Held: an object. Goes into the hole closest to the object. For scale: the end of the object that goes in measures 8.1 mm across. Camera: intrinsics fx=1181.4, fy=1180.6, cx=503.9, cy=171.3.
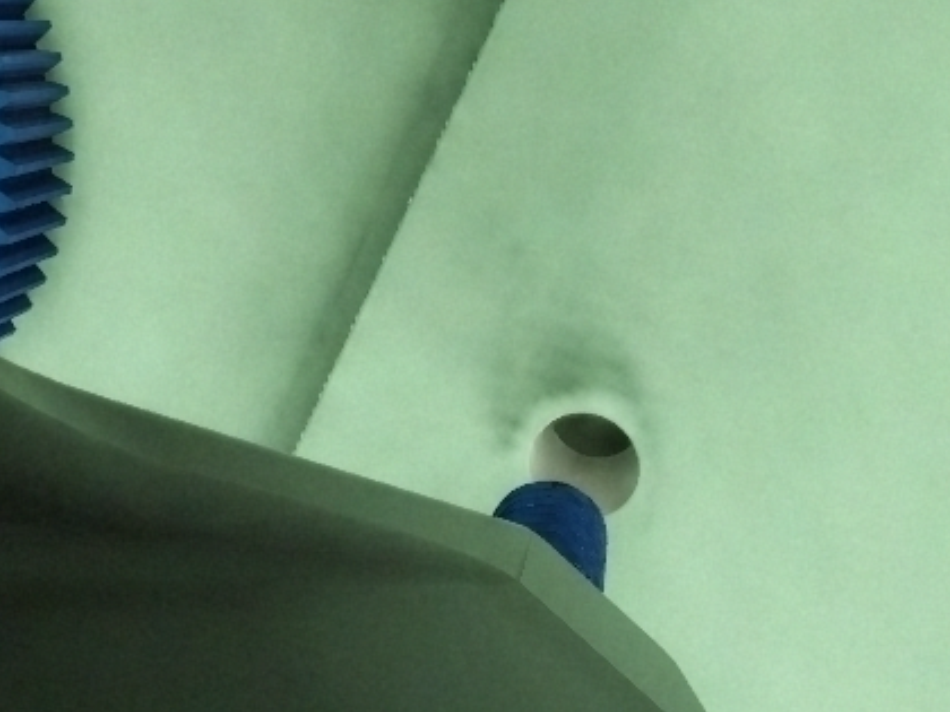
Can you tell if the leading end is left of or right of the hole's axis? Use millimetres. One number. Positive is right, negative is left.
-1.3
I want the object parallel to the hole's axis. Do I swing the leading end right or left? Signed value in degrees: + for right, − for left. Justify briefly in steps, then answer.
Leading end at (548, 535)
10 mm back along its center line: (534, 608)
If it were straight, that would be at (528, 606)
The difference has a component of 6.5 px right
At about 16.71 px/mm, that's 6.5 / 16.71 = 0.4 mm
Its rear end leans asin(0.4 / 10) = 2° that way, so its leading end points left
=> 2
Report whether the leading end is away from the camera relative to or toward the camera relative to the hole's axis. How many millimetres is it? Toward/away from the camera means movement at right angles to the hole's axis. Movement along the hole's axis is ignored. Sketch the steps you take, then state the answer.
Leading end at (548, 535), hole at (583, 466)
Gap along the axis ≈ 15.8 mm
Pushed straight in, it lands at (571, 451)
Its miss has a component of 11.3 px toward the camera
Scale that way ≈ 11.62 px/mm
Offset = 11.3 / 11.62 = 1.0 mm
=> Toward, 1.0 mm
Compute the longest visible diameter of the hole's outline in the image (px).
110 px
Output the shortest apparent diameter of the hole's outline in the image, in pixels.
102 px
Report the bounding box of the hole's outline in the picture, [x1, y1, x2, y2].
[529, 414, 638, 518]
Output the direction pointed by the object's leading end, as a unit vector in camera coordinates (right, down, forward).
[0.12, -0.14, 0.98]
